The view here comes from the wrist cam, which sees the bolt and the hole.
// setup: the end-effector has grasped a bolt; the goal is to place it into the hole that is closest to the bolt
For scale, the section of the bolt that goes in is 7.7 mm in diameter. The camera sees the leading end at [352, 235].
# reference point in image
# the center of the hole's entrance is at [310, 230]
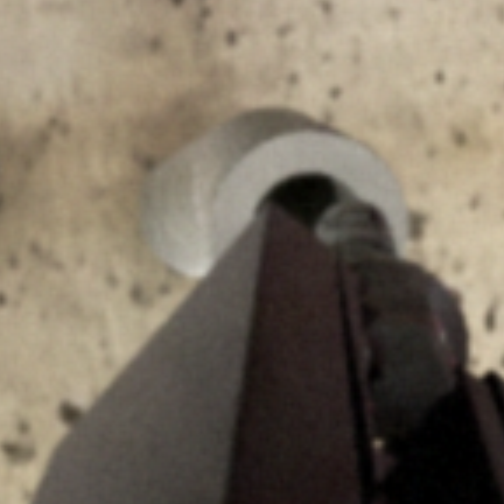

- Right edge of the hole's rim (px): [368, 228]
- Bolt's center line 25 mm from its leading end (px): [369, 322]
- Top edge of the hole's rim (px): [310, 171]
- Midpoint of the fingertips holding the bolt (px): [300, 441]
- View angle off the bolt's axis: 17.6°
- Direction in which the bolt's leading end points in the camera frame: [-0.04, -0.07, 1.00]

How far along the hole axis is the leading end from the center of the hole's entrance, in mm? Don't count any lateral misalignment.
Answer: Can't tell exactly when looking along the axis: roughly 9 to 26 mm. A side view would settle it.
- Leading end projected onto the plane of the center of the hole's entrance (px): [328, 212]

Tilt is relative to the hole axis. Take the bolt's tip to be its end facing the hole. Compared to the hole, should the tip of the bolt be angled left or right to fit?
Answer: Left.

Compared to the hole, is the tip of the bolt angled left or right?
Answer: Right.

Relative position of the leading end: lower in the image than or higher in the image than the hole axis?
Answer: Higher

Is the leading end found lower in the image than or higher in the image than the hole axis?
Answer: Higher

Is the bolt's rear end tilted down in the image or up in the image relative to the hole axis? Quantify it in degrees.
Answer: Down, 8.3°

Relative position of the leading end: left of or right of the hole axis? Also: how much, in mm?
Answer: Right, 2.1 mm

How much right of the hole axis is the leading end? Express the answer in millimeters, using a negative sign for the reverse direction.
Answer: 2.1
